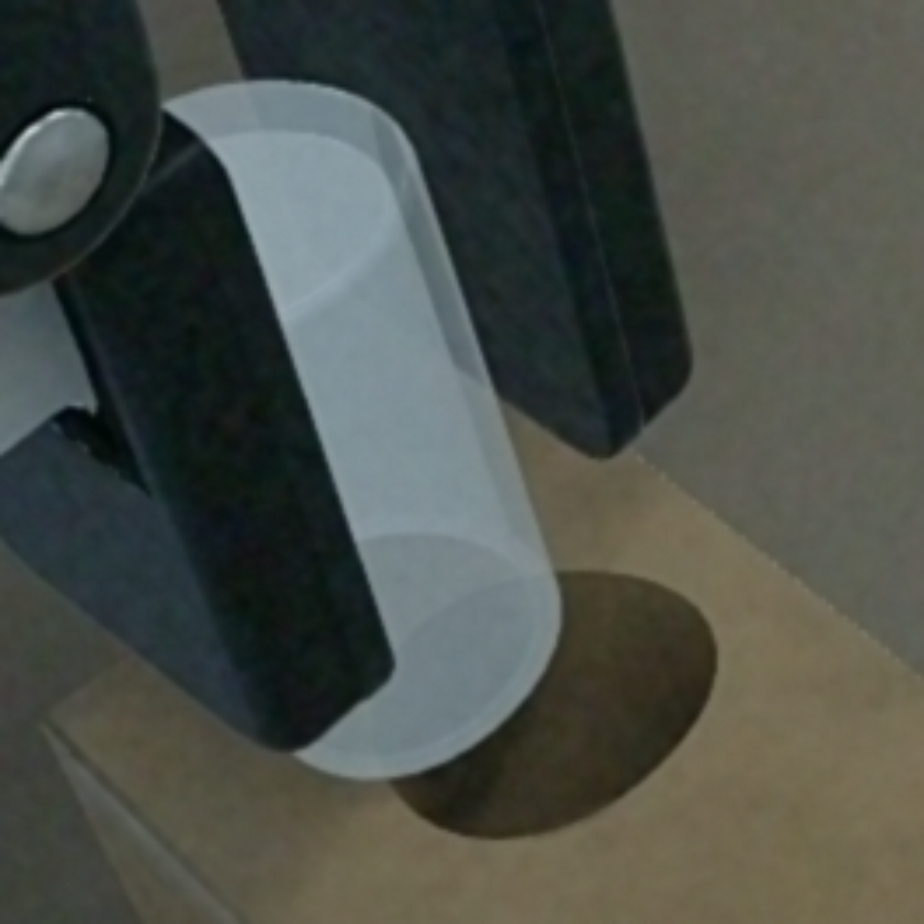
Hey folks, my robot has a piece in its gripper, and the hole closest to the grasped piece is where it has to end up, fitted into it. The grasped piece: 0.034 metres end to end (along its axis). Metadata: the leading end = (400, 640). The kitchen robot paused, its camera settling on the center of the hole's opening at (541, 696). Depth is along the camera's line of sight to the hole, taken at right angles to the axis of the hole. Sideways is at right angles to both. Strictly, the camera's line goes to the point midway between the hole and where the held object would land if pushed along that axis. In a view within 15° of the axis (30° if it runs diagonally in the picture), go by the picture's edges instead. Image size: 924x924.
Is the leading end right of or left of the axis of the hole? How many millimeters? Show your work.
Leading end at (400, 640), hole at (541, 696)
Gap along the axis ≈ 3.6 mm
Pushed straight in, it lands at (419, 687)
Its miss has a component of 109.7 px left
Scale that way ≈ 20.42 px/mm
Offset = 109.7 / 20.42 = 5.4 mm
Answer: Left, 5.4 mm
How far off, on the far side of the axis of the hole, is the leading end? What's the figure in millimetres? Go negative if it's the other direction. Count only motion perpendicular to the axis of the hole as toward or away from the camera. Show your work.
Leading end at (400, 640), hole at (541, 696)
Gap along the axis ≈ 3.6 mm
Pushed straight in, it lands at (419, 687)
Its miss has a component of 53.9 px away from the camera
Scale that way ≈ 14.13 px/mm
Offset = 53.9 / 14.13 = 3.8 mm
Answer: 3.8
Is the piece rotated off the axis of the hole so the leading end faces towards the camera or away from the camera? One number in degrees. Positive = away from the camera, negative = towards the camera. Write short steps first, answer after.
If it were straight, the piece would be seen about 46° from end-on
It's seen about 36° from end-on
Its rear end leans 46 - 36 = 10° towards the camera, so its leading end points away from the camera
Answer: 10
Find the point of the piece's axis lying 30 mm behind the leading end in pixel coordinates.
(265, 259)
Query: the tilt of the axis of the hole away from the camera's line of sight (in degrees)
44°
